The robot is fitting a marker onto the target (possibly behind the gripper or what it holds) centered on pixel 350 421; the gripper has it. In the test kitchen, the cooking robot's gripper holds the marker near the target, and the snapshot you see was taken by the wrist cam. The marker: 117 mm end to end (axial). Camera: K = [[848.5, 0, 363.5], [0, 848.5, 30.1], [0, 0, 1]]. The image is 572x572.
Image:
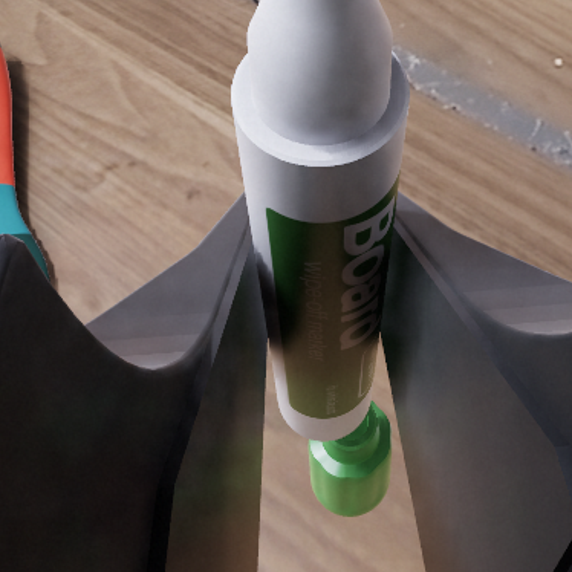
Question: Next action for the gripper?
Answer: Tilt the marker's rear end 6.2° away from the viewer, pivoting on its bottom. Move the marker 5 mm to the right. Then slide it straight on.

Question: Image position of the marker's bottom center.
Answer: (324,391)

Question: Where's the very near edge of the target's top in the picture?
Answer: (351,450)

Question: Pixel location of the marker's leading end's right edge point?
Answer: (371,390)

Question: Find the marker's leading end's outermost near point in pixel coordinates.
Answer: (325,442)

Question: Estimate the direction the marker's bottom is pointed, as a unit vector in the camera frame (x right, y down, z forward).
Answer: [-0.03, 0.65, 0.76]

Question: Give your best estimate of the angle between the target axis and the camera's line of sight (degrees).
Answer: 22.0

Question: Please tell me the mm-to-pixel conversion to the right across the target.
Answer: 5.2

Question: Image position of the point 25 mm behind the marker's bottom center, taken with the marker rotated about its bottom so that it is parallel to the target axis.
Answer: (321,325)

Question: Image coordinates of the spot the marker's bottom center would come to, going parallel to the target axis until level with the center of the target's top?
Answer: (326,422)

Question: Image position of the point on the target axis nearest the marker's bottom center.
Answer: (350,390)
